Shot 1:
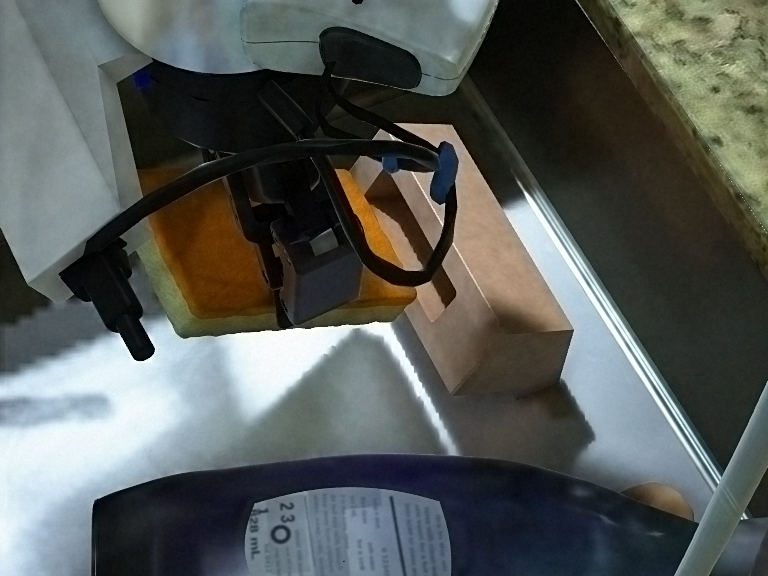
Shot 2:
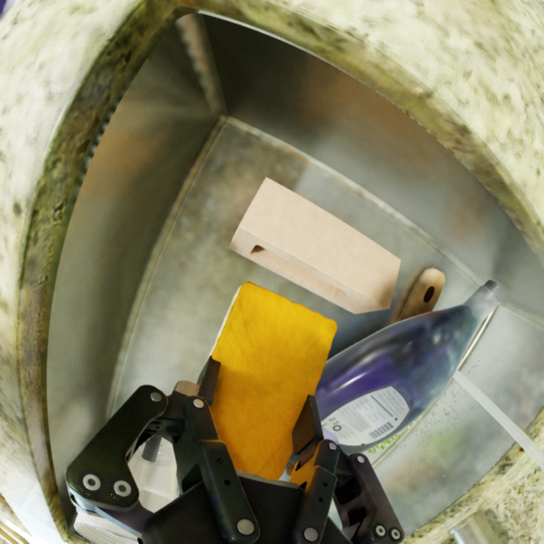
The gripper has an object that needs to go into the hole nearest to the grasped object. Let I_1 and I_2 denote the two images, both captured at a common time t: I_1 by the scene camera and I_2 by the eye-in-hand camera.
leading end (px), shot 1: x=374, y=244
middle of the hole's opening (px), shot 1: x=408, y=244
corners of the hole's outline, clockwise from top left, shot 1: x=385, y=165, x=458, y=293, x=432, y=324, x=361, y=197
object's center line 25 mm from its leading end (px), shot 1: x=330, y=246
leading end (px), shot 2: x=290, y=303
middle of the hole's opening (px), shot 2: x=298, y=273
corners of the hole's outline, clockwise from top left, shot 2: x=256, y=243, x=348, y=293, x=332, y=297, x=248, y=253
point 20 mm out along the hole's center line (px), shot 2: x=287, y=299
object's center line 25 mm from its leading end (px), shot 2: x=277, y=338
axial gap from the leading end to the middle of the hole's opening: 22 mm
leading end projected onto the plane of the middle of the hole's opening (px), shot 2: x=302, y=273
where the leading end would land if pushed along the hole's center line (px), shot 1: x=413, y=243
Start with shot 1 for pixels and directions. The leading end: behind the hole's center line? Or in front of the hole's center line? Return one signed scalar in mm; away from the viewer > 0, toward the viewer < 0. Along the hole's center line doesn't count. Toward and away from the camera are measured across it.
-3
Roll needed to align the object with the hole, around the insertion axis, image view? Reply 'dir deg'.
ccw 2
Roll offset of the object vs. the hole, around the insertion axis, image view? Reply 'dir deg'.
cw 2
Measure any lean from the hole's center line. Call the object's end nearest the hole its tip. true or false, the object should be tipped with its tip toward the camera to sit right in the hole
true
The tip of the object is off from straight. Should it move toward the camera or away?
toward
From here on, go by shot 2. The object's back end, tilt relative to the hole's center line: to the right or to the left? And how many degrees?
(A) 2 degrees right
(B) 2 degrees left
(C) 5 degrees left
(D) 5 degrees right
A
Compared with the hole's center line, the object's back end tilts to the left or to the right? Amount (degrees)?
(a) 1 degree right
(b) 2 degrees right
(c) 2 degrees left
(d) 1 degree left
b
